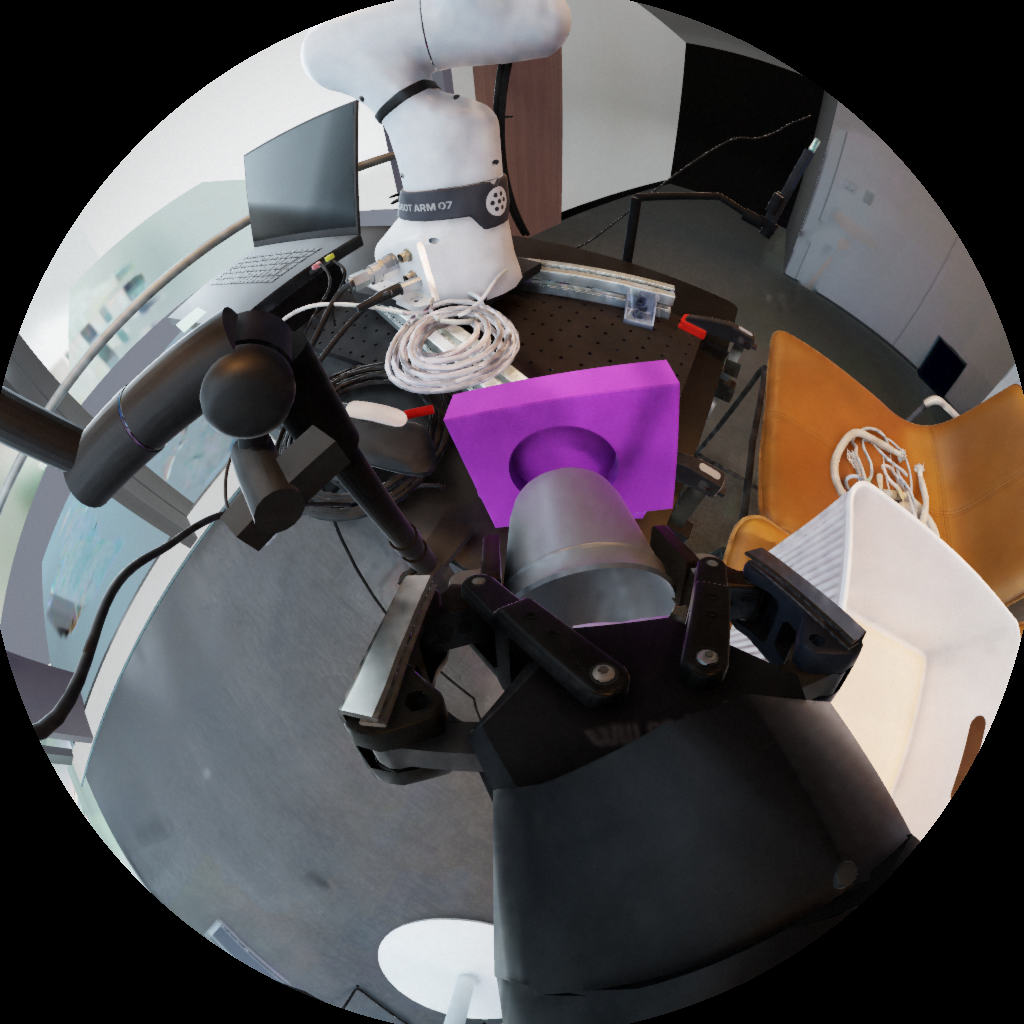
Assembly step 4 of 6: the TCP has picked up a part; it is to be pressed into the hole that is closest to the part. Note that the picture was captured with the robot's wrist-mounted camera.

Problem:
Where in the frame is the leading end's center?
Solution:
(564, 507)
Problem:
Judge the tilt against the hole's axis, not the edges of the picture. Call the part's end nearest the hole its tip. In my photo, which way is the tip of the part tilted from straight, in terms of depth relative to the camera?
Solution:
Away from the camera
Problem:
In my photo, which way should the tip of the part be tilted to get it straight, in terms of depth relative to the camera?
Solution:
Toward the camera
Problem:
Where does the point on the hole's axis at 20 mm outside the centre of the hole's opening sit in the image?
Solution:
(564, 494)
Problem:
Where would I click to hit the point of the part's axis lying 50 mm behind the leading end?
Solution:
(581, 580)
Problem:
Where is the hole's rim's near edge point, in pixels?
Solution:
(562, 425)
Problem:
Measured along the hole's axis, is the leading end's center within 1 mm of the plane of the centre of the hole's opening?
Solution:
no
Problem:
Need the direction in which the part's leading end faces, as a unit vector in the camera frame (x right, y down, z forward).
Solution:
[-0.05, -0.68, 0.74]
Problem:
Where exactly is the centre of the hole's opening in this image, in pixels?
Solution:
(563, 470)
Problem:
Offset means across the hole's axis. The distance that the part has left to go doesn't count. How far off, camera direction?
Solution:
3.0 mm too far from the camera.
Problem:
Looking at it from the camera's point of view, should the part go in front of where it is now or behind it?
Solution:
front
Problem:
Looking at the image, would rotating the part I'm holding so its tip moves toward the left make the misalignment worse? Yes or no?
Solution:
Yes
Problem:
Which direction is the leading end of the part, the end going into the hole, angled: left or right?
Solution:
left
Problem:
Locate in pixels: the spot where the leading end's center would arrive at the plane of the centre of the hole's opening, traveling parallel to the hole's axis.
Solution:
(564, 473)
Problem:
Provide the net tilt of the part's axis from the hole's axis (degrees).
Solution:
11°
